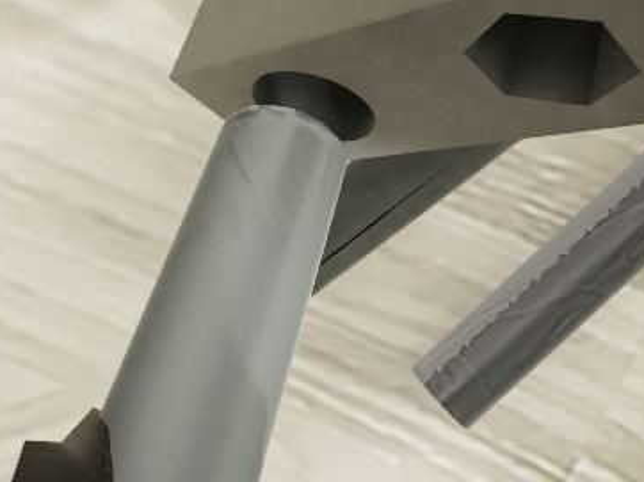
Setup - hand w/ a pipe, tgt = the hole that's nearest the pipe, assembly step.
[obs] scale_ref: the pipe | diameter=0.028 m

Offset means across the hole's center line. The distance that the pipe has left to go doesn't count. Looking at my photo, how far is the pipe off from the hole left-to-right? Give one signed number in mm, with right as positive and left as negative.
-3.2 mm

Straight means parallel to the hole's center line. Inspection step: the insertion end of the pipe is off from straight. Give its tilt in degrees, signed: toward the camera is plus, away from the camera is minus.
-16°

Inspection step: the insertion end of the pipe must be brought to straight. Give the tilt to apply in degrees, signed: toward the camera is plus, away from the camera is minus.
16°

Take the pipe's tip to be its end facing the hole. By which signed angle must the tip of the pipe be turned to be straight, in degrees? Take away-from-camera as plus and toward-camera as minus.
-16°

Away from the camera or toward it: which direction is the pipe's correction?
Away from the camera.
